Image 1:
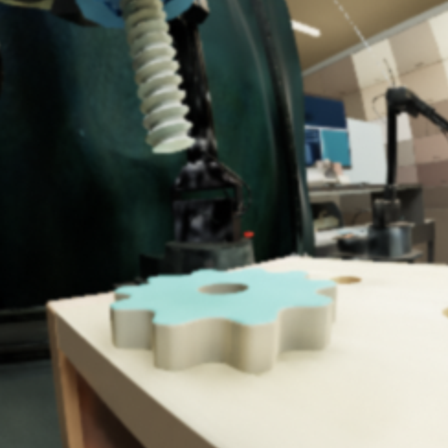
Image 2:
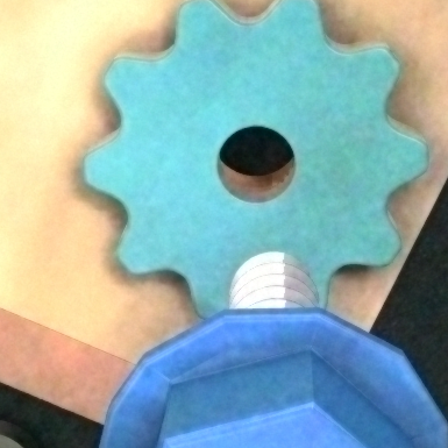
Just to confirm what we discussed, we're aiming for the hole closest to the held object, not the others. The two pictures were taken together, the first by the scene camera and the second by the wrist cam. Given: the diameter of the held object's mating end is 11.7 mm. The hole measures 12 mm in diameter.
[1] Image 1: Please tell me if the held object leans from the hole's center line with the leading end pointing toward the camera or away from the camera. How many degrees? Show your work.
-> If it were straight, the held object would be seen about 101° from end-on
It's seen about 103° from end-on
Its back end leans 103 - 101 = 2° away from the camera, so its leading end points toward the camera
Final answer: Toward, 2°
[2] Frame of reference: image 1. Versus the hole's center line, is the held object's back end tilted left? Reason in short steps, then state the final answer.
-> Leading end at [174, 148]
30 mm back along its center line: [151, 40]
If it were straight, that would be at [158, 36]
The difference has a component of 7.7 px left
At about 3.83 px/mm, that's 7.7 / 3.83 = 2.0 mm
Its back end leans asin(2.0 / 30) = 4° that way, so its leading end points right
Final answer: Yes
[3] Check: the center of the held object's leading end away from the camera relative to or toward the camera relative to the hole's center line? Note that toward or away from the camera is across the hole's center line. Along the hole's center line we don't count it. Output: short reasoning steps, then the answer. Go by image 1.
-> Image 1: leading end at [174, 148], hole at [222, 288]
Image 2: leading end at [271, 286], hole at [256, 165]
Let g be the gap along the axis, d the offset away from image 1's camera, and s the offset to the right in image 1
s ≈ -9.1 mm
In image 1 it looks 32.5 mm out along the axis: 0.98 g + 0.22 d + 0.01 s = 32.5
In image 2 it looks 2.8 mm across the axis (right is positive): -0.86 d - 0.51 s = 2.8
Solving: g = 32.8 mm, d = 2.1 mm
Final answer: Away
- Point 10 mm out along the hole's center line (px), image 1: [221, 244]
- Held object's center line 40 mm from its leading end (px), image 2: [271, 431]
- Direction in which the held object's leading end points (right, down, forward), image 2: [0.03, -0.38, 0.92]
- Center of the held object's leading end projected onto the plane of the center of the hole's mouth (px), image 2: [271, 222]
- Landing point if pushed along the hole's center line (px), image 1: [184, 288]
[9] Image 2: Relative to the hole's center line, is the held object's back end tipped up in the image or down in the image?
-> Down
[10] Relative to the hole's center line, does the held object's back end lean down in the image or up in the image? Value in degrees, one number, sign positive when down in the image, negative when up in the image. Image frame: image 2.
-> 4
